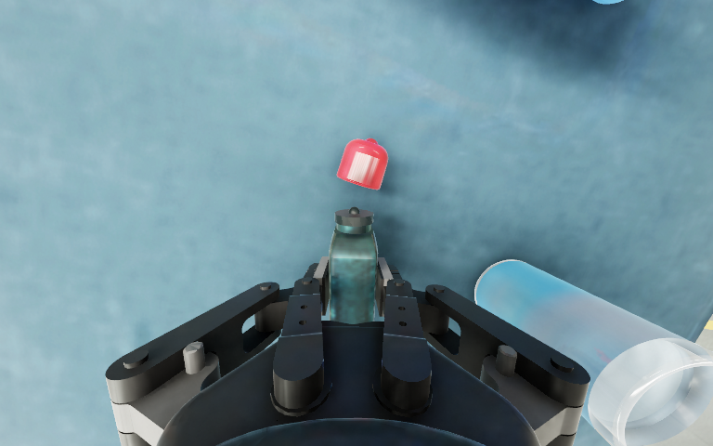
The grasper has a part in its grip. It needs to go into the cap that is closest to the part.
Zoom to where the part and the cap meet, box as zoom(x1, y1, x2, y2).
zoom(230, 160, 460, 390)
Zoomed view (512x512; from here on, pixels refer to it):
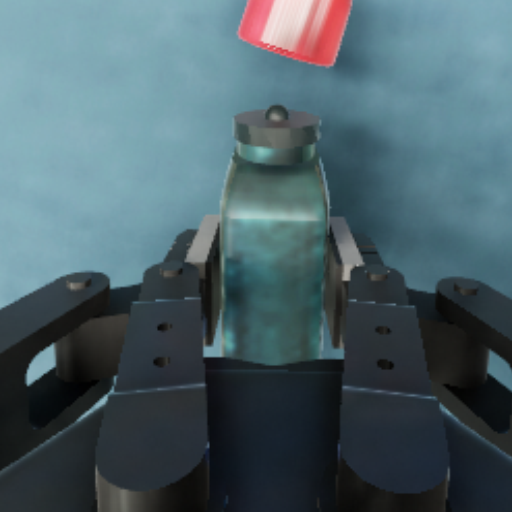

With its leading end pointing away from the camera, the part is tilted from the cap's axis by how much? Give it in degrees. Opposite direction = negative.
-2

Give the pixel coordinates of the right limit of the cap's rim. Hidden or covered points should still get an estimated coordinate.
(326, 65)

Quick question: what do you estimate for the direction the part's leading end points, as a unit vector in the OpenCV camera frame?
[0.02, -0.96, -0.27]

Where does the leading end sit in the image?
(277, 104)

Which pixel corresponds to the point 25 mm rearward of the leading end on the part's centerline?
(275, 190)

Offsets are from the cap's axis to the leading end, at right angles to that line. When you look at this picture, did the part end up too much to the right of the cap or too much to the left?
right

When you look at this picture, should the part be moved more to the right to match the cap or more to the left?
left

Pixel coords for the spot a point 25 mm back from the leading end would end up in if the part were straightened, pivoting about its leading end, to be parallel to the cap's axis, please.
(250, 187)

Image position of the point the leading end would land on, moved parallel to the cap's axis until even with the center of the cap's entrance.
(292, 57)

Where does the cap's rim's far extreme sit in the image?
(286, 49)

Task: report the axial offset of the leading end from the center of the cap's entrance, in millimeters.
13 mm

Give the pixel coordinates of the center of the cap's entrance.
(285, 51)

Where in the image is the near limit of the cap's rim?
(283, 55)
